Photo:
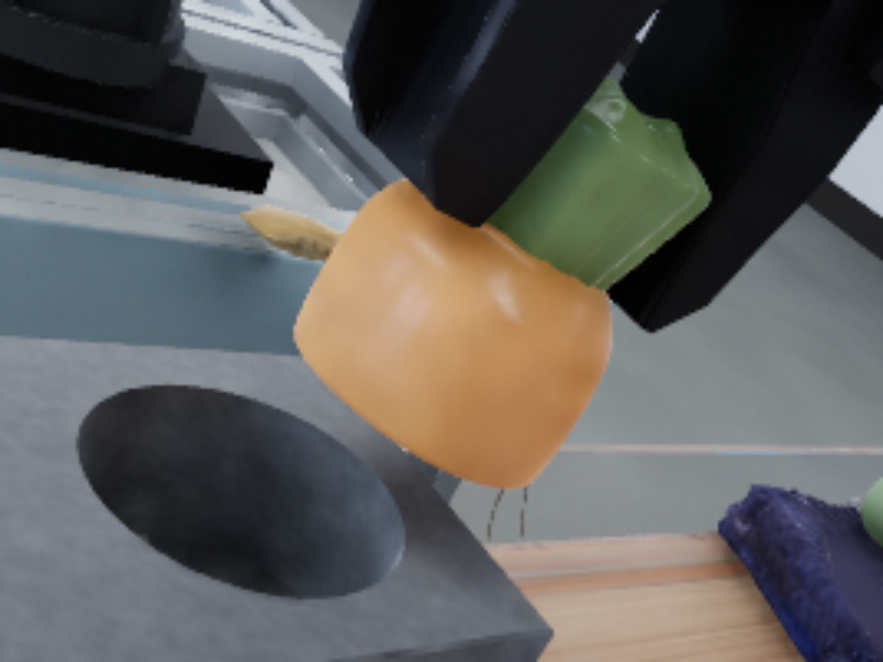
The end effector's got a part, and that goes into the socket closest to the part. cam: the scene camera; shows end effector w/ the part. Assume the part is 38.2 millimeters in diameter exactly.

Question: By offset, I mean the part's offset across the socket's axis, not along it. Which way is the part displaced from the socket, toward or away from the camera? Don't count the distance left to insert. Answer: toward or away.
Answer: away
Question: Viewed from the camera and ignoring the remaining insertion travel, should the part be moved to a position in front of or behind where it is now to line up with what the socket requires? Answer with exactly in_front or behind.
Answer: in_front
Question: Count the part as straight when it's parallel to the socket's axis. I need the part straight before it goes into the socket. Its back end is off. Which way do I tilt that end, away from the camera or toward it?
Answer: Toward the camera.
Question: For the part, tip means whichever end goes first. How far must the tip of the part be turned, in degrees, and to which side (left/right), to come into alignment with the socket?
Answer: 8 degrees, right
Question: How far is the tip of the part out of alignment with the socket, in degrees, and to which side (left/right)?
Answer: 8 degrees, left
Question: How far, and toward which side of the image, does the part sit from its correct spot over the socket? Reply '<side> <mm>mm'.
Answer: right 16.1mm
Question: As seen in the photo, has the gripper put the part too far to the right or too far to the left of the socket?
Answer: It has put it too far to the right.
